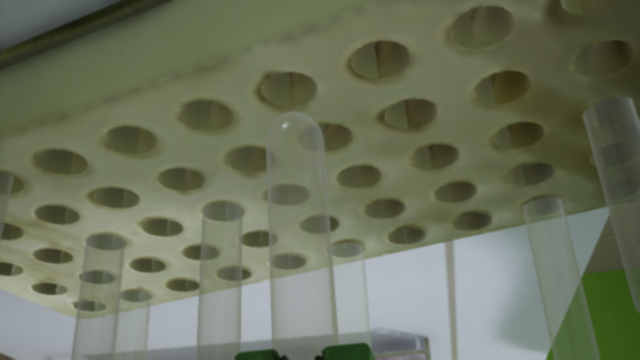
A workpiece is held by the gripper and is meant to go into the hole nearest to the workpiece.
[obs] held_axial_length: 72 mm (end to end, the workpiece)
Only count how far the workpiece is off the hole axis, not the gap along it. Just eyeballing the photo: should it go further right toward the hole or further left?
It should go further left.

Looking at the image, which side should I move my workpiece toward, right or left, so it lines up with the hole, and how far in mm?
Left, 0.7 mm

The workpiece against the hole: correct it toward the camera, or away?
away
